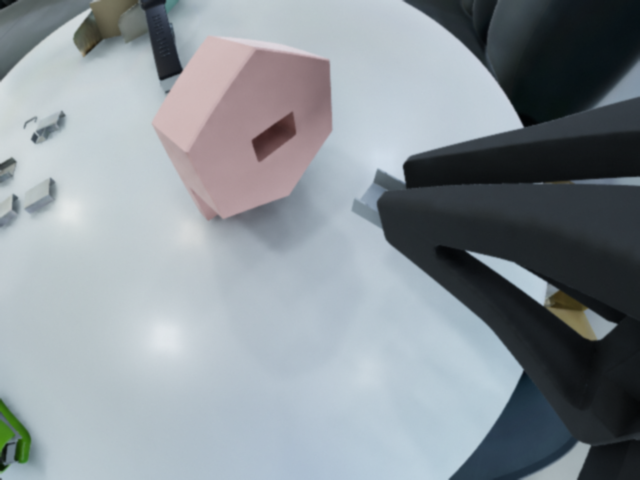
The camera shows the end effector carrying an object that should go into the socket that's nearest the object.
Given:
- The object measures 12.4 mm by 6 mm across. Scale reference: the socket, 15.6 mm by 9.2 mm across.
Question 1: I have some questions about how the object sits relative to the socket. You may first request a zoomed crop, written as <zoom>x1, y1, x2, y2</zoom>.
<zoom>240, 50, 460, 270</zoom>
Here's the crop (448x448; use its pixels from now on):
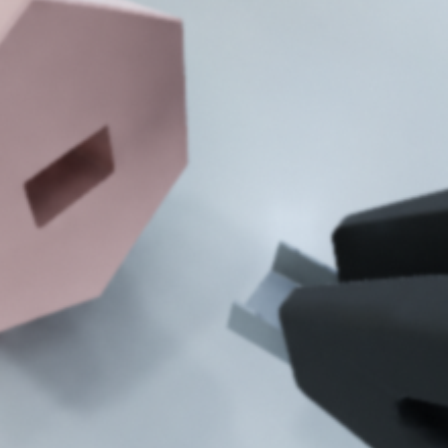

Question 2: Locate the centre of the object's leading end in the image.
(253, 284)

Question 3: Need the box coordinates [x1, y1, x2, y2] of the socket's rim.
[22, 124, 115, 231]

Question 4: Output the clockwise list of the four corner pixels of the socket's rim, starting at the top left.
(22, 184), (107, 124), (115, 172), (37, 231)

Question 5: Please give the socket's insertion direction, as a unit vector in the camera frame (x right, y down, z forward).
[-0.74, -0.57, 0.36]

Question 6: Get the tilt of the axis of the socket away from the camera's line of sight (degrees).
51°

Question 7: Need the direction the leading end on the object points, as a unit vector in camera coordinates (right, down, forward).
[-0.83, -0.51, 0.23]

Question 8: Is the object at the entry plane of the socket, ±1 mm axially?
No

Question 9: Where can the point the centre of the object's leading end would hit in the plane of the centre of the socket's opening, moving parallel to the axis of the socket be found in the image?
(94, 185)

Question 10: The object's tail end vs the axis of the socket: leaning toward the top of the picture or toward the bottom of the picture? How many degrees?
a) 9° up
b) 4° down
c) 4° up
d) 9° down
c

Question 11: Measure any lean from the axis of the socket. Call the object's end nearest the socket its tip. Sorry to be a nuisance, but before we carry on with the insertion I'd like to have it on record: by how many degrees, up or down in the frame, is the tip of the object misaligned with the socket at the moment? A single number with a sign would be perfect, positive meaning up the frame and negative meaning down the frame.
-4°

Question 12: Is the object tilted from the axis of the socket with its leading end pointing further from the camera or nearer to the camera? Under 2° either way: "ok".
Nearer

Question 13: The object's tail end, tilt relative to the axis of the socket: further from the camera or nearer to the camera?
Further

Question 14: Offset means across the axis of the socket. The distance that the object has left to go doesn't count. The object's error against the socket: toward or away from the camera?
Away

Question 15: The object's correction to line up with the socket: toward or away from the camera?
Toward

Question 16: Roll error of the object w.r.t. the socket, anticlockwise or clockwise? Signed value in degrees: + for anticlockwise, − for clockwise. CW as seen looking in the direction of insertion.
-3
